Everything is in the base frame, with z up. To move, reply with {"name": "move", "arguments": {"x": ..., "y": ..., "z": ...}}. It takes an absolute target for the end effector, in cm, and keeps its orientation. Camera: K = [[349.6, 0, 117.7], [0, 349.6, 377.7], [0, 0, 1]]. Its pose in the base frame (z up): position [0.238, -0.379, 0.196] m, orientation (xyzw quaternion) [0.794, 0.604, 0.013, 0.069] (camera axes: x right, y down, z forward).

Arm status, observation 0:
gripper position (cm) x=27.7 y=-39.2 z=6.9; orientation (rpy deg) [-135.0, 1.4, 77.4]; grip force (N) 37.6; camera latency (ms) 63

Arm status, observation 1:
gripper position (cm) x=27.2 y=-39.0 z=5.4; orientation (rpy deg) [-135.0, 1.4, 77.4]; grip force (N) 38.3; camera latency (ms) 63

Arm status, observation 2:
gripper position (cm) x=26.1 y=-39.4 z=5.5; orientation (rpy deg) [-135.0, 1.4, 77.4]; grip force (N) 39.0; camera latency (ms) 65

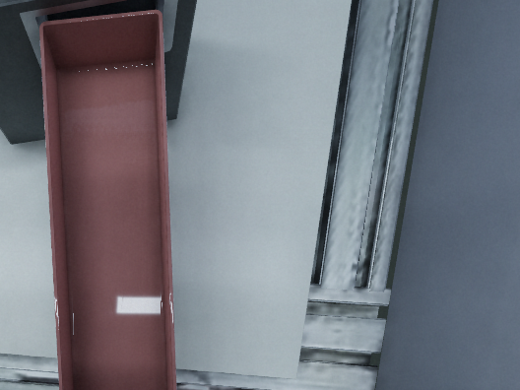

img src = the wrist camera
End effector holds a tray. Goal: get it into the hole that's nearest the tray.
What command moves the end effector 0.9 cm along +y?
{"name": "move", "arguments": {"x": 26.1, "y": -38.5, "z": 5.5}}

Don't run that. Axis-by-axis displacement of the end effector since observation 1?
x=-1.1 y=-0.4 z=0.1

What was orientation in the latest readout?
[-135.0, 1.4, 77.4]

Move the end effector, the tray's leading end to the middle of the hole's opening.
{"name": "move", "arguments": {"x": 25.8, "y": -39.3, "z": 5.5}}
